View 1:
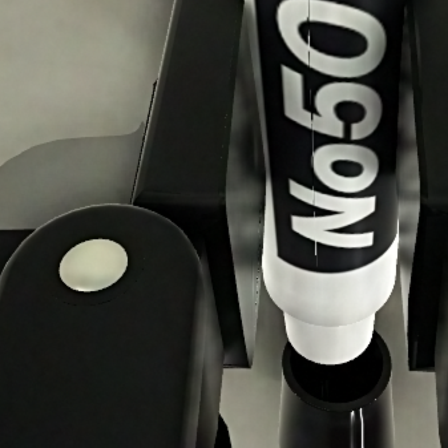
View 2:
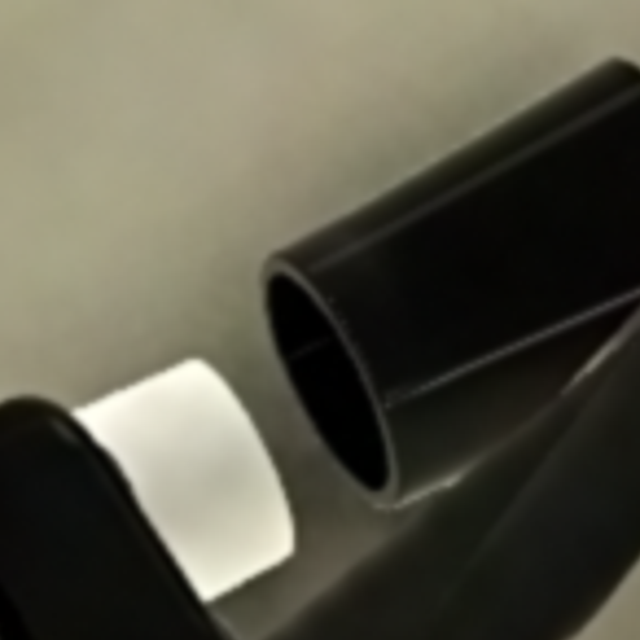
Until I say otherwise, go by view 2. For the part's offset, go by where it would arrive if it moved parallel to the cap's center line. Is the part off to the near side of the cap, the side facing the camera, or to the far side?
far
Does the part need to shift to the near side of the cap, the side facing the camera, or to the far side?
near
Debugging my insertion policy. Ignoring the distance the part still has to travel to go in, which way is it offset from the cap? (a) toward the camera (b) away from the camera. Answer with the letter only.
b
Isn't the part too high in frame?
No
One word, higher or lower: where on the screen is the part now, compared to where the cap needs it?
lower
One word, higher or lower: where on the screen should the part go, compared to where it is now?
higher
